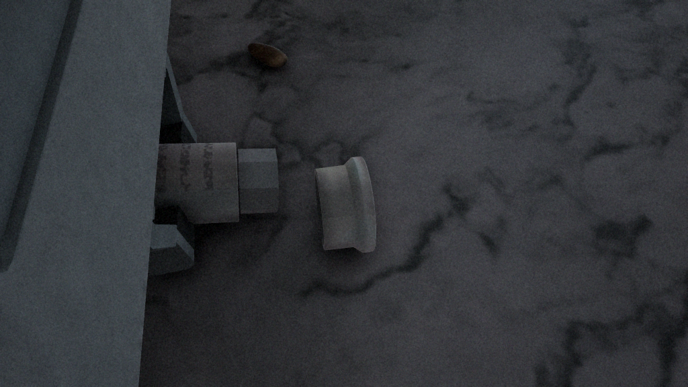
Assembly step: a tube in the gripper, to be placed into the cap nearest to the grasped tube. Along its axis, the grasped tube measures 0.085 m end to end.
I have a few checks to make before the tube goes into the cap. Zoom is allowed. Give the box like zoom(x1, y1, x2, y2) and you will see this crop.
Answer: zoom(80, 0, 360, 280)
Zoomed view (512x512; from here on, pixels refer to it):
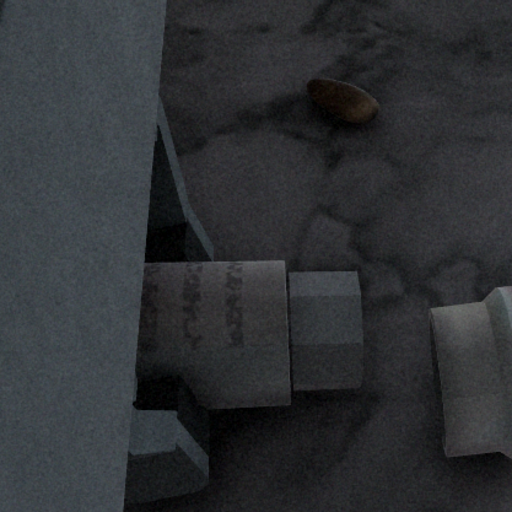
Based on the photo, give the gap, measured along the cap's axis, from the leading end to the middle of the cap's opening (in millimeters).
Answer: 14.1
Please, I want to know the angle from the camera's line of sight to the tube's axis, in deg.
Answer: 86
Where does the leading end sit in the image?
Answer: [358, 330]
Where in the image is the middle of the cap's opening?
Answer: [437, 382]
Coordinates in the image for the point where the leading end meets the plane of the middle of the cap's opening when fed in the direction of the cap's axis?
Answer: [428, 322]
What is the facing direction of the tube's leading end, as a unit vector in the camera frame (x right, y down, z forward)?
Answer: [0.97, -0.04, 0.22]
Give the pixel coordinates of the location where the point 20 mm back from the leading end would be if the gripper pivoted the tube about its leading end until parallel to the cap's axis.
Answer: [258, 341]
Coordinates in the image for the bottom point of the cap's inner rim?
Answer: [444, 448]
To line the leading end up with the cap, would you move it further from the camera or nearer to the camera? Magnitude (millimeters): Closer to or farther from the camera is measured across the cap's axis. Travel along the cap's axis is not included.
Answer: Can't tell exactly from this view: somewhere between 15.0 mm nearer and 1.0 mm further. A closer look or another angle would help.
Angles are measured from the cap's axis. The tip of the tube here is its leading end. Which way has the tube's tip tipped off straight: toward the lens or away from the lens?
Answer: Away from the lens, by 7°.
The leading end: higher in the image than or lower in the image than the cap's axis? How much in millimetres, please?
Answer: 12.1 mm higher
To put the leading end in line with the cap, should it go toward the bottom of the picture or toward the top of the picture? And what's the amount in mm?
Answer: 12.1 mm down
